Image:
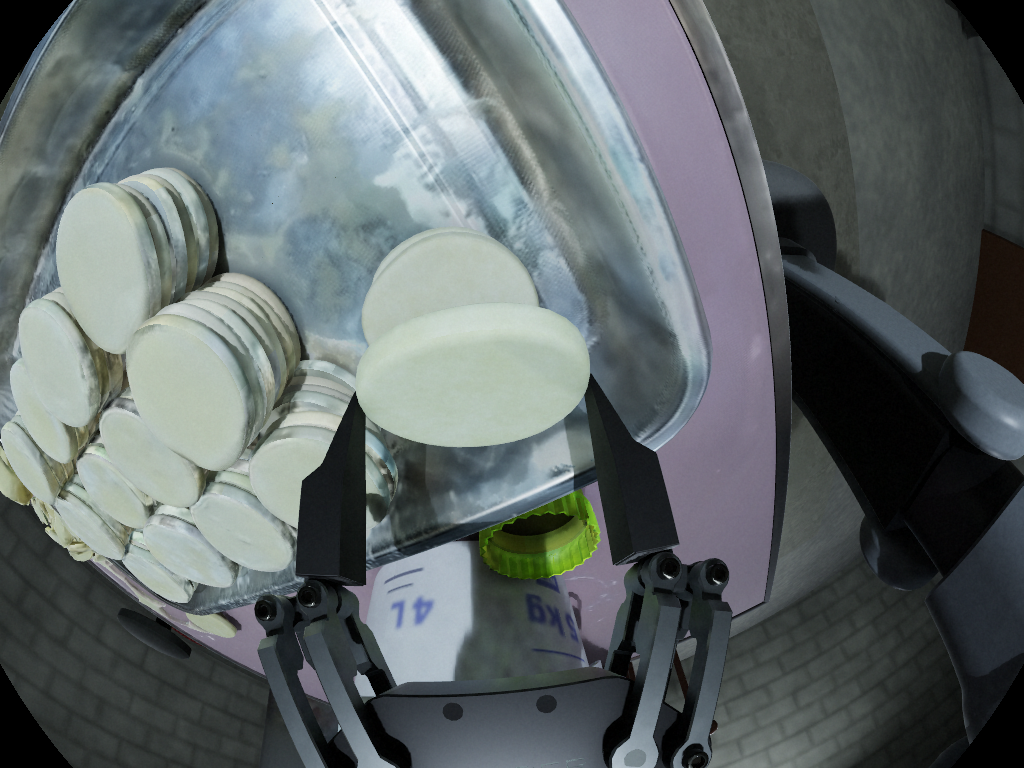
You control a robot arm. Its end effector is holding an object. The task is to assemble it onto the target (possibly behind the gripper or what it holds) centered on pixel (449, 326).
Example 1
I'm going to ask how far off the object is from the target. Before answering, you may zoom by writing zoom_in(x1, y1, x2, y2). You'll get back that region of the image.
zoom_in(260, 130, 700, 570)
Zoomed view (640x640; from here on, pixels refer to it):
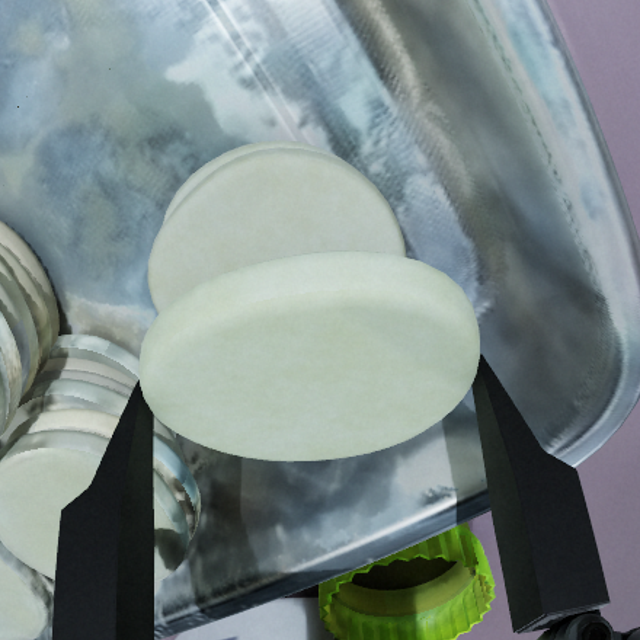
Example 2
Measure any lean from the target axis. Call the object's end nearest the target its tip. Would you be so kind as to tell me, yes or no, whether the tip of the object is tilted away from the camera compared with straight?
No
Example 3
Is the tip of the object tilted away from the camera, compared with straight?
No
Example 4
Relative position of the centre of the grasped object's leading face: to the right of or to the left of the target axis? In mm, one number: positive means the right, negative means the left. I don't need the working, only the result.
10
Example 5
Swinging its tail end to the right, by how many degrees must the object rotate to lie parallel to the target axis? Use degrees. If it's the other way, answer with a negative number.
-4
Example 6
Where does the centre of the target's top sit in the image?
[275, 285]
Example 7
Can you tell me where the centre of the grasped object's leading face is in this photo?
[311, 360]
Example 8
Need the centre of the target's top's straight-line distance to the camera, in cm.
16.6 cm
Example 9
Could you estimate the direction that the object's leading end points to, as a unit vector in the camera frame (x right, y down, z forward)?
[-0.10, -0.86, 0.50]
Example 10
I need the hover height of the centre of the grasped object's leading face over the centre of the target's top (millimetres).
41 mm
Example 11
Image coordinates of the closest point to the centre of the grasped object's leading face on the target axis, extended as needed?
[266, 361]
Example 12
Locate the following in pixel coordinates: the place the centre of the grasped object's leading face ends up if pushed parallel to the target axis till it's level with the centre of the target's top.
[310, 285]
